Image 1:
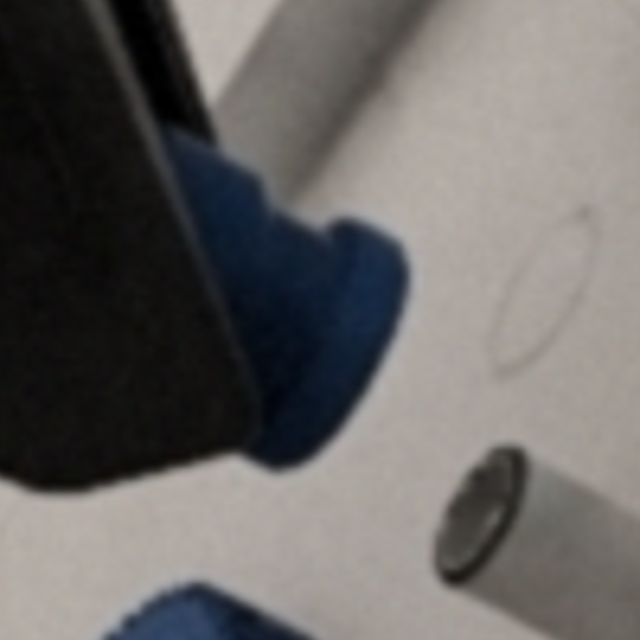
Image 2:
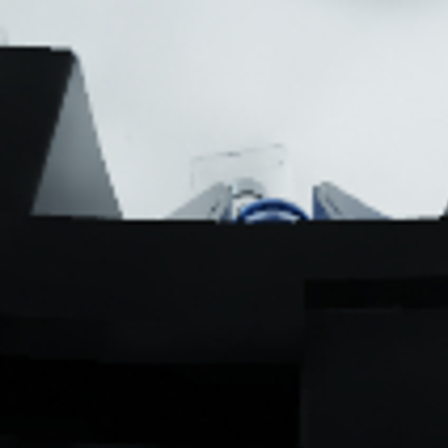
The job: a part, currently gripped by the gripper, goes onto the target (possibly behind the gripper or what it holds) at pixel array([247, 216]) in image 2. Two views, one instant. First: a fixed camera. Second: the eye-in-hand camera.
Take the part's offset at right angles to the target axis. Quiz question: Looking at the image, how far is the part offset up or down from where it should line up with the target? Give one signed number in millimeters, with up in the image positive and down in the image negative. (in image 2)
-2.2 mm

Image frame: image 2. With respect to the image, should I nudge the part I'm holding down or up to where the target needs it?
up

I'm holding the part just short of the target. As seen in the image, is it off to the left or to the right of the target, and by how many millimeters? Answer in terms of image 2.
To the right, 3.8 mm

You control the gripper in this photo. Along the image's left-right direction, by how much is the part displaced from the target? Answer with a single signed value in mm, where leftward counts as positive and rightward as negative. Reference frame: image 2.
-3.8 mm
